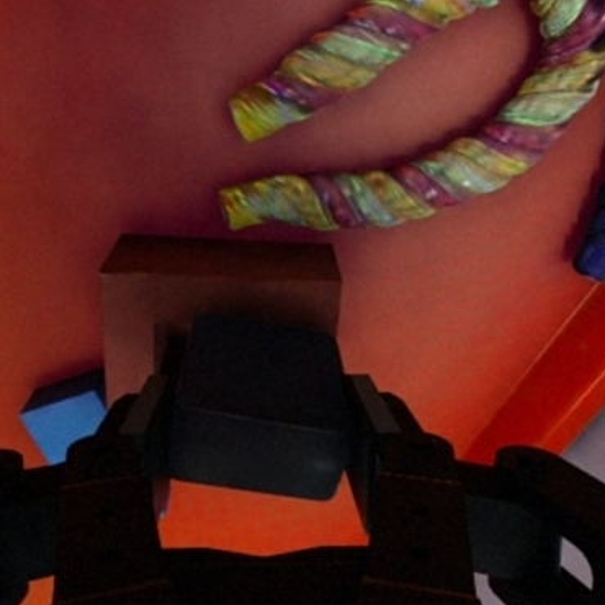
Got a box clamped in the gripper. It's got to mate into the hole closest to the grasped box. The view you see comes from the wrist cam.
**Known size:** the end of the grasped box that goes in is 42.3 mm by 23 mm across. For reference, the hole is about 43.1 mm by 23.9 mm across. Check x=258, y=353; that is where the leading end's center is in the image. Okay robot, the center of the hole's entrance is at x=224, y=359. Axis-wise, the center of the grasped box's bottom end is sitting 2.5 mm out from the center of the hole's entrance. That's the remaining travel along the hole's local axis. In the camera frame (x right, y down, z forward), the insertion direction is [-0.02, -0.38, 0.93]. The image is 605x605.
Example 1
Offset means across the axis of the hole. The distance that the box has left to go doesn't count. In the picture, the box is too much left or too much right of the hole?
Too much right

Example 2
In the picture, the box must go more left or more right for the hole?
More left

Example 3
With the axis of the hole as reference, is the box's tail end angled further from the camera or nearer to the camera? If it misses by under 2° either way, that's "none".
none

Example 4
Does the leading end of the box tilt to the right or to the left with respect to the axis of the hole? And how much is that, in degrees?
1° left

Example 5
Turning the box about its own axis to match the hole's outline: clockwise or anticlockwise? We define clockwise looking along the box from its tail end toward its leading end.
anticlockwise

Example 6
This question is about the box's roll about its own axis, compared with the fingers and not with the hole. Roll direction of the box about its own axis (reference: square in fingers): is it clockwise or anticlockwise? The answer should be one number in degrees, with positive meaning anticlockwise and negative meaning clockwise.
-11

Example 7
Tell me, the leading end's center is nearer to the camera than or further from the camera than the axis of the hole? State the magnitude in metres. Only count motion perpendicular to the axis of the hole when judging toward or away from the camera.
0.004 m nearer

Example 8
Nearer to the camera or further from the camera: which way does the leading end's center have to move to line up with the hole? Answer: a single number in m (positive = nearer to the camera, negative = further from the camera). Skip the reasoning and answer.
-0.004
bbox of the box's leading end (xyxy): [185, 309, 333, 394]
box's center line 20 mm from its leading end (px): x=259, y=395
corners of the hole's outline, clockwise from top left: x=152, y=321, x=298, y=327, x=293, y=394, x=154, y=389
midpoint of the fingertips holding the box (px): x=260, y=418
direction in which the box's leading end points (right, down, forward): [-0.03, -0.39, 0.92]
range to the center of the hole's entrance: 18.1 cm
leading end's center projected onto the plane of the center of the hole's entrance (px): x=258, y=348
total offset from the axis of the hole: 0.011 m
